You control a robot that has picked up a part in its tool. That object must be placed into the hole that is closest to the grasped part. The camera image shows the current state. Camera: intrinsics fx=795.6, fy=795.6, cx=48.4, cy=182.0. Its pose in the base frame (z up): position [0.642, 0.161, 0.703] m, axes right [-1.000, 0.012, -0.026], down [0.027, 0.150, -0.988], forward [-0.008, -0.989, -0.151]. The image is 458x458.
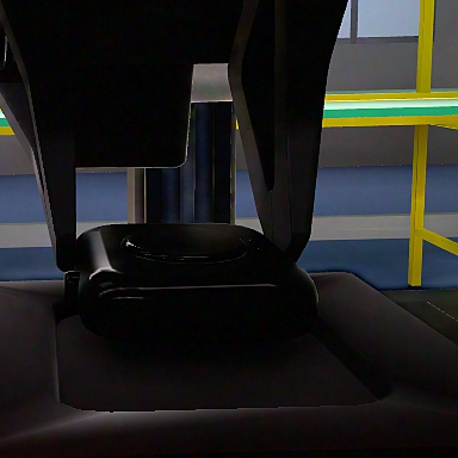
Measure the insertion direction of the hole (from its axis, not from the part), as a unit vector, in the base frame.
[0.00, 0.00, -1.00]
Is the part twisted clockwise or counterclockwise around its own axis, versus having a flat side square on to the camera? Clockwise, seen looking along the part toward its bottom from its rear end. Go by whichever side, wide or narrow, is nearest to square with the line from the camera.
Counterclockwise
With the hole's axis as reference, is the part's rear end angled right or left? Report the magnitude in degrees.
Right, 1°
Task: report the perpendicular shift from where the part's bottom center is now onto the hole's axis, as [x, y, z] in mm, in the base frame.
[0.9, 16.9, 0.0]
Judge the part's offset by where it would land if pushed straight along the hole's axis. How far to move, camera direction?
16.8 mm toward the camera.
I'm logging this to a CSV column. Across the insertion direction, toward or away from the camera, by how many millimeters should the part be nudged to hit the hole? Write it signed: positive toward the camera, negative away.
16.8
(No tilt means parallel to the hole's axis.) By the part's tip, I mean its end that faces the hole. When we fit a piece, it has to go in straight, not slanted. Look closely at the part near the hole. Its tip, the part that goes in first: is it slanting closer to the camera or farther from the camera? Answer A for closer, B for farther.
B
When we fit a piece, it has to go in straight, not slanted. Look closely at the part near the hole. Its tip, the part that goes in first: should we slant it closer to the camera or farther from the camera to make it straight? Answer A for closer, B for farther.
A
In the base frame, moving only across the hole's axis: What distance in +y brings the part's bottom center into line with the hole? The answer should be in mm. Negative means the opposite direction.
16.9
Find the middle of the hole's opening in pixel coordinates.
[195, 339]
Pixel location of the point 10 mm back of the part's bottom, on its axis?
[183, 247]
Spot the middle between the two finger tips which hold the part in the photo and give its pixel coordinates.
[179, 259]
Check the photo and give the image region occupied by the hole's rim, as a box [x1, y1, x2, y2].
[46, 289, 418, 413]
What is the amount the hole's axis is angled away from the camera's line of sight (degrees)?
70°
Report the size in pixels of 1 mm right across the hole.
6.3
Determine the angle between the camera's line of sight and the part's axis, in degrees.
71°
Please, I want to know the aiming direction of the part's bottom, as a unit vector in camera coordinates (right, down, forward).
[0.01, 0.98, 0.18]
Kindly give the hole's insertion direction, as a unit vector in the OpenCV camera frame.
[0.03, 0.99, 0.15]
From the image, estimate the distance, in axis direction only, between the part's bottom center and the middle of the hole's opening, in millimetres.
1.2 mm
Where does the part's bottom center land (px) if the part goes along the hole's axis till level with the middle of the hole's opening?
[182, 307]
